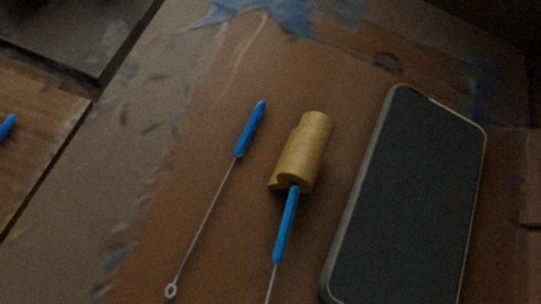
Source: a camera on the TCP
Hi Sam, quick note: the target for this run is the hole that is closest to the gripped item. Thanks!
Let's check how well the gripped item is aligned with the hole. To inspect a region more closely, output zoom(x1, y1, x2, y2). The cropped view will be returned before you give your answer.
zoom(240, 150, 340, 250)
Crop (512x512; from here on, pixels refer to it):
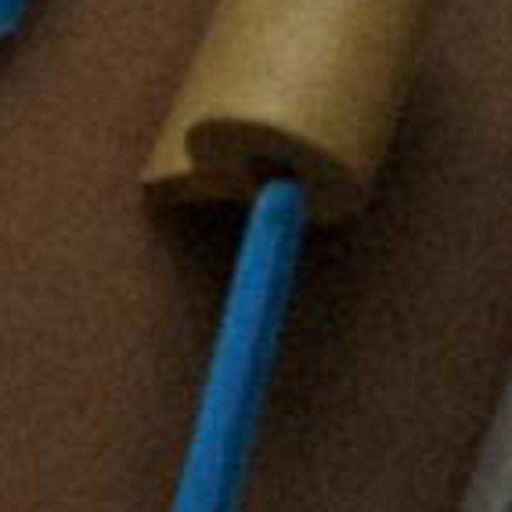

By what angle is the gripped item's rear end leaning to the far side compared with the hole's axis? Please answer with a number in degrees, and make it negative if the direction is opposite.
-6

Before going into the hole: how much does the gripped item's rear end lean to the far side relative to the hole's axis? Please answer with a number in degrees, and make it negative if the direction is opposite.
-6

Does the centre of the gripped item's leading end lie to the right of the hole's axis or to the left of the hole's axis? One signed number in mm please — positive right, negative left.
1.9

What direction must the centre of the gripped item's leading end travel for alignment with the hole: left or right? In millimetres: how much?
1.9 mm left

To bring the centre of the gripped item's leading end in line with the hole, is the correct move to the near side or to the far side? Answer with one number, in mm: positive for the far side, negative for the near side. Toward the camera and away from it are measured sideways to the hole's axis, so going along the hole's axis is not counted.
-0.4

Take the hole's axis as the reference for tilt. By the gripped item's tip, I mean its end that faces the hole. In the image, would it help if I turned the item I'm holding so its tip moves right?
Yes

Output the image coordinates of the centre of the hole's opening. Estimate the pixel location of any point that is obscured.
(272, 173)

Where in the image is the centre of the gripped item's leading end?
(286, 186)

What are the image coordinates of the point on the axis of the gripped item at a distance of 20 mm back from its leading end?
(244, 349)

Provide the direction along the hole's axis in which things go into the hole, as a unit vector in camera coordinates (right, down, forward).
[0.37, -0.80, 0.48]

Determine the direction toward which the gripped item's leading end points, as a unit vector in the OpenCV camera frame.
[0.25, -0.78, 0.57]

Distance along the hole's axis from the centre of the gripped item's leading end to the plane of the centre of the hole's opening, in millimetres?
0.7 mm

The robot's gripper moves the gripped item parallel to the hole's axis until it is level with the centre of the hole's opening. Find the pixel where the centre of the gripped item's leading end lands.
(288, 181)

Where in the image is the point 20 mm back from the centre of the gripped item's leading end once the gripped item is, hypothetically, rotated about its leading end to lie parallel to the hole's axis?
(220, 348)

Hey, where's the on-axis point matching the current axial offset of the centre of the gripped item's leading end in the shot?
(270, 179)
